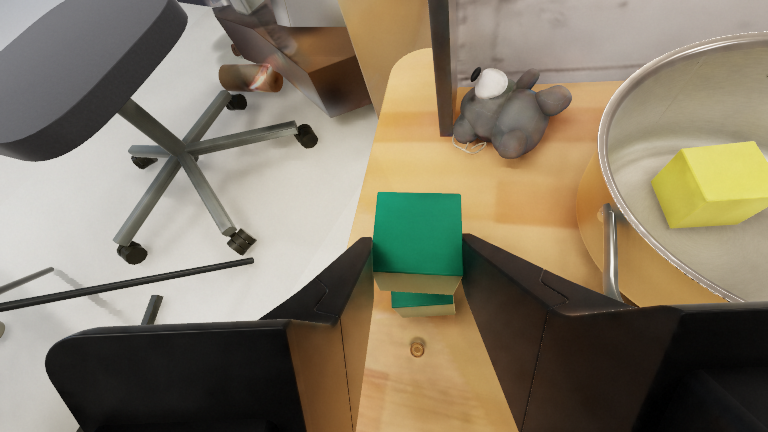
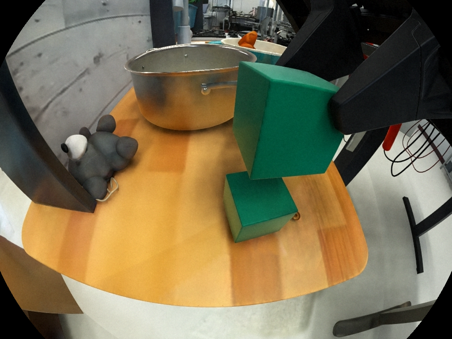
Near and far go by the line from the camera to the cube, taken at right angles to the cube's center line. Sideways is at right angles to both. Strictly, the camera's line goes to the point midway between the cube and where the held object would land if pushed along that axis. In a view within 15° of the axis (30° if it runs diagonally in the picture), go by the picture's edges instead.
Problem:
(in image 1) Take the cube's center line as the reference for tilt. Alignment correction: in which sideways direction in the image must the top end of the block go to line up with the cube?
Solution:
Left

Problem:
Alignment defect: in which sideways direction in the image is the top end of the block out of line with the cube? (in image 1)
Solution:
Right

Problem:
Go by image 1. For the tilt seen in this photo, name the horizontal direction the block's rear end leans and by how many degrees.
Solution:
Right, 7°

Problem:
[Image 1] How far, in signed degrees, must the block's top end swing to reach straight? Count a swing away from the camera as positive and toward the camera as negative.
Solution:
+4°

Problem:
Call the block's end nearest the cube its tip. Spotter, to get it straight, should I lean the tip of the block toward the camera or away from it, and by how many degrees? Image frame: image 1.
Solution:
Toward the camera, 4°

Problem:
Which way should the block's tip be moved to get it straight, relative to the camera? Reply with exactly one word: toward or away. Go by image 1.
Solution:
toward

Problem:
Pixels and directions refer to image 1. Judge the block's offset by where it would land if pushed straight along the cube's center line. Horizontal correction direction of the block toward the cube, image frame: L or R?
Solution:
L

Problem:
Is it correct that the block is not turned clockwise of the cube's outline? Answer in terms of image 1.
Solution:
No

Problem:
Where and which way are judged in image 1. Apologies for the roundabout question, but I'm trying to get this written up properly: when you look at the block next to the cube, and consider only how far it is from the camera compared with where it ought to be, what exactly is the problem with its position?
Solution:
It's too close to the camera

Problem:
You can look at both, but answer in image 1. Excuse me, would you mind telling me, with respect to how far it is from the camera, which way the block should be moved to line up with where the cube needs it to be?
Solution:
Farther from the camera

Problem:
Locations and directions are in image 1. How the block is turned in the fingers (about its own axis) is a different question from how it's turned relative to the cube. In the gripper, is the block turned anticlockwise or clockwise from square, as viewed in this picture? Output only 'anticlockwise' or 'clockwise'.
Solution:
clockwise
